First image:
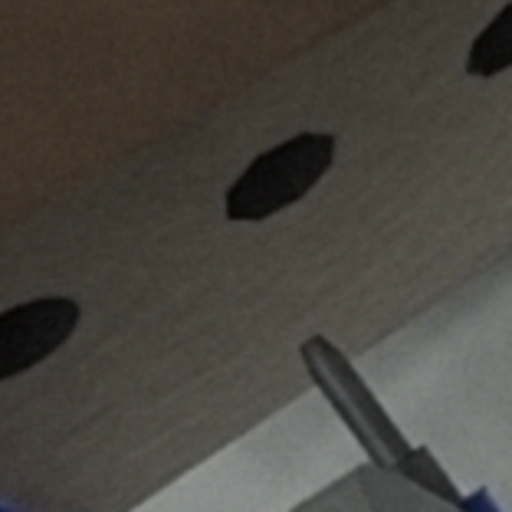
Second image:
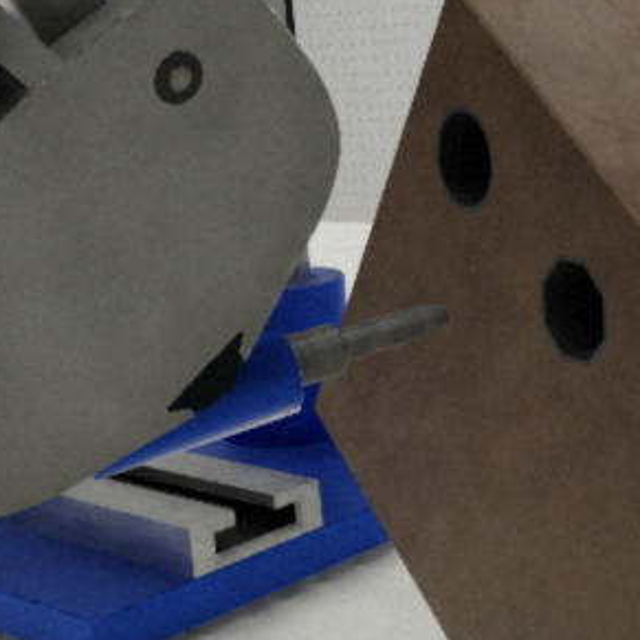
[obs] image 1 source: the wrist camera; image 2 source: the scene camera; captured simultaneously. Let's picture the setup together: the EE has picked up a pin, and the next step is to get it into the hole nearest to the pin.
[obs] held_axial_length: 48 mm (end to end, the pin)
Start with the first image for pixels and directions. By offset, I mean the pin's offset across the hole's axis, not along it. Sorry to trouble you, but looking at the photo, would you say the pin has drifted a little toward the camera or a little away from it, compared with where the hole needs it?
away
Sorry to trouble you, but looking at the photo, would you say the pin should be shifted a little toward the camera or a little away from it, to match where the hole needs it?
toward
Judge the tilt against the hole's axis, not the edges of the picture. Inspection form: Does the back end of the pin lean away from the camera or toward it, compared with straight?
The back end leans 10° away from the camera.
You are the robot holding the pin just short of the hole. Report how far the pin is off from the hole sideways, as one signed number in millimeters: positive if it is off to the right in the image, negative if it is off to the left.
-7.6 mm
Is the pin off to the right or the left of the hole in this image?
The left
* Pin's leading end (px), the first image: [309, 340]
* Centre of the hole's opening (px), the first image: [281, 177]
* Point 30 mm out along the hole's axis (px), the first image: [461, 412]
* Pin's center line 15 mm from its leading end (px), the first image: [398, 462]
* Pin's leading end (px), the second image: [444, 312]
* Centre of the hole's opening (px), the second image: [573, 311]
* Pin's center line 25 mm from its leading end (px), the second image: [262, 372]
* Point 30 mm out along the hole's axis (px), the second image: [368, 352]
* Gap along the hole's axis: 14.3 mm
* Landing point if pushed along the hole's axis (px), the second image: [536, 295]
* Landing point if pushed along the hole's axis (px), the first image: [227, 232]
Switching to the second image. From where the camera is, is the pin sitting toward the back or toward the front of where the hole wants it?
back
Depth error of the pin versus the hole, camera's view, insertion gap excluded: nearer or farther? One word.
farther
